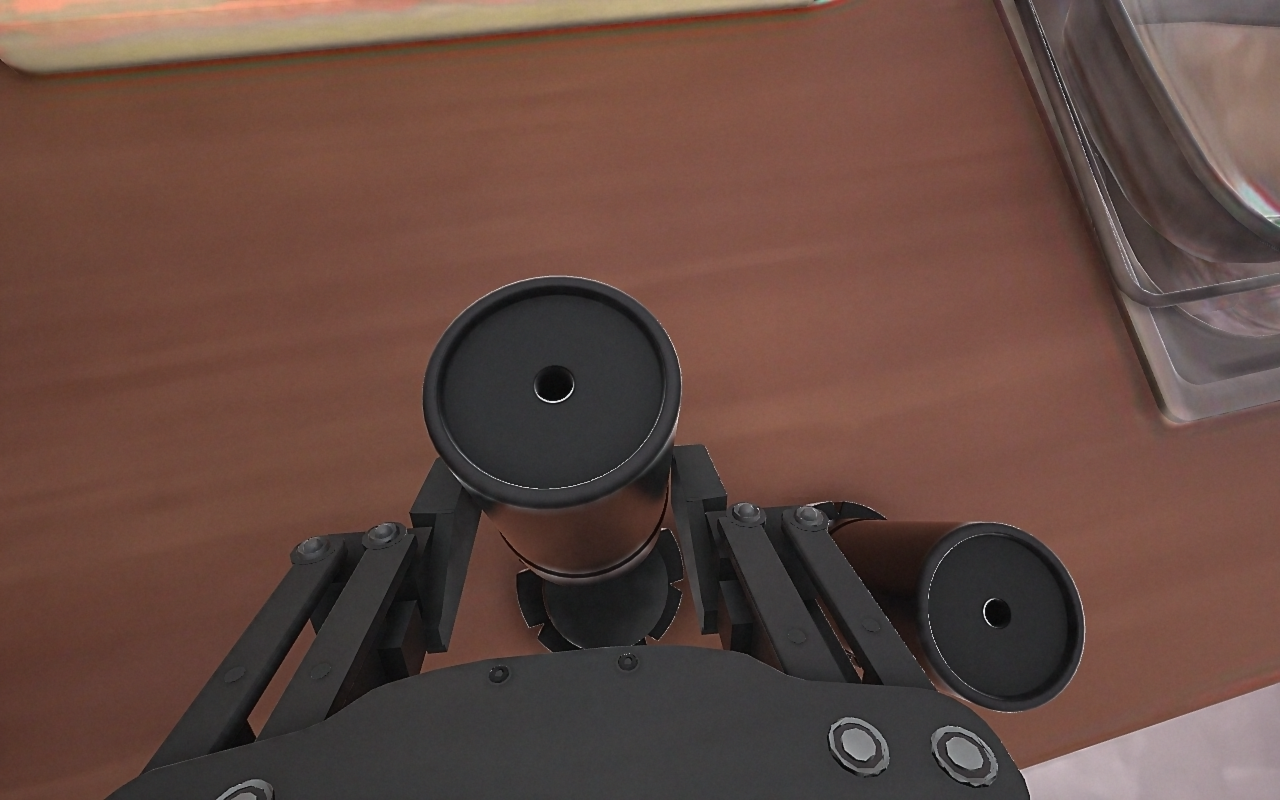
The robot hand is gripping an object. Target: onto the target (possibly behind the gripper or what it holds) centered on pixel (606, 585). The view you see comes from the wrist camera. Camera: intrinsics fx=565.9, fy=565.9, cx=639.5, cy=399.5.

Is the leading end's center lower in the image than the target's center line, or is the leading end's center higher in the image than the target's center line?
Higher

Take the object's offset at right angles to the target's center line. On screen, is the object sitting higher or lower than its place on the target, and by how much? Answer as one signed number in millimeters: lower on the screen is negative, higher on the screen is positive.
+21.9 mm

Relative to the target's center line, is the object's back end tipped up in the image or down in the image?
Up

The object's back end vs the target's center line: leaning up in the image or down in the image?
Up

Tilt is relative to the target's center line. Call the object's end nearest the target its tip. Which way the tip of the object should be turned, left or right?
It should be turned to the left.

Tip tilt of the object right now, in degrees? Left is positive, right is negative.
-5°

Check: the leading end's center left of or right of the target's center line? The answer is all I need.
Left

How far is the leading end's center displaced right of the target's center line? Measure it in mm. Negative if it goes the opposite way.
-6.7
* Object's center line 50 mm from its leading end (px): x=567, y=438
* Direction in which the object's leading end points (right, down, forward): [-0.02, 0.43, 0.90]
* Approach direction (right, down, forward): [-0.11, 0.22, 0.97]
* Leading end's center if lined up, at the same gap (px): x=608, y=589
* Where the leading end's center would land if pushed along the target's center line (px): x=584, y=506
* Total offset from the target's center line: 22.9 mm
